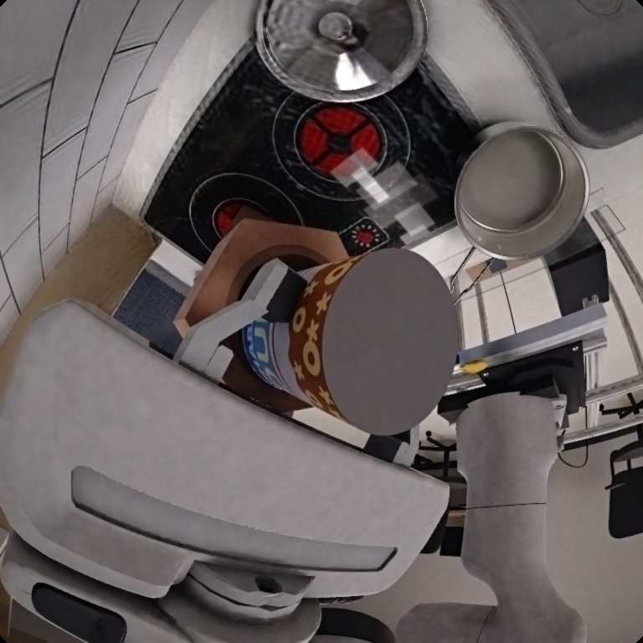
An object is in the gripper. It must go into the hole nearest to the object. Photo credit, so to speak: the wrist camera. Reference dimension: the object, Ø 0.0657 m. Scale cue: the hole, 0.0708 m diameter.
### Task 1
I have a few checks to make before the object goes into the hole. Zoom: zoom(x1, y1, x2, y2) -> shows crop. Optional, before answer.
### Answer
zoom(170, 190, 480, 500)
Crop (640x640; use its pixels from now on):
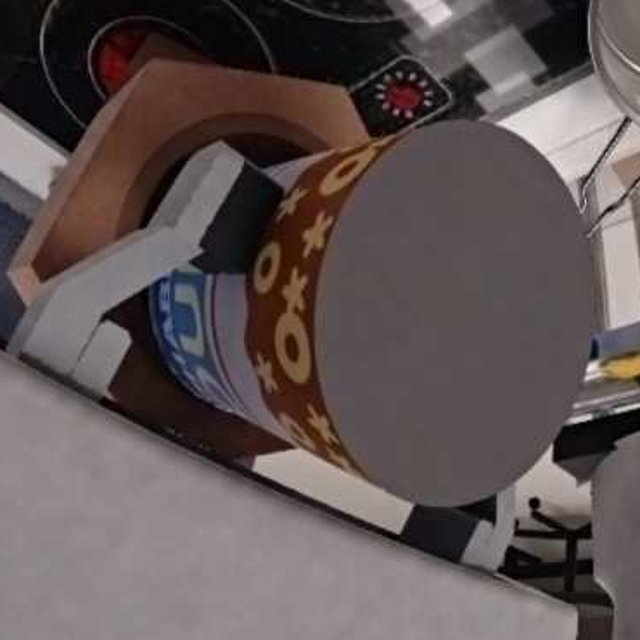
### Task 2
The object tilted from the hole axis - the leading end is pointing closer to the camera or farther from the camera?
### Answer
farther
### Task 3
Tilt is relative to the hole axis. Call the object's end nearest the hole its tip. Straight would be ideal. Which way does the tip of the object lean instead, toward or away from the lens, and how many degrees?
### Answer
Away from the lens, 4°
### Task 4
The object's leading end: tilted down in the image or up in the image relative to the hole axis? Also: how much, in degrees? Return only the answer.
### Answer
3° up
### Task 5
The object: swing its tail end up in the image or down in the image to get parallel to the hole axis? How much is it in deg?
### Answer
3° up
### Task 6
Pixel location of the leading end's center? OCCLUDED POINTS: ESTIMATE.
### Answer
(267, 293)
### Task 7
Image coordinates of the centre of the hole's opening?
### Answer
(261, 261)
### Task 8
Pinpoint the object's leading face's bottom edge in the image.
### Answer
(271, 413)
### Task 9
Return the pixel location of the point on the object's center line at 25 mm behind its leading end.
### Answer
(315, 298)
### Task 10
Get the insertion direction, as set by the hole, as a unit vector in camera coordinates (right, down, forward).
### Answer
[-0.55, 0.03, 0.83]
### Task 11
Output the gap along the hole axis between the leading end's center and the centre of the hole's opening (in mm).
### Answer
2.6
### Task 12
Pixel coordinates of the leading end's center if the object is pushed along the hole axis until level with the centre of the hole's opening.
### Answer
(263, 293)
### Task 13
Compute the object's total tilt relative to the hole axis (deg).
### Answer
4
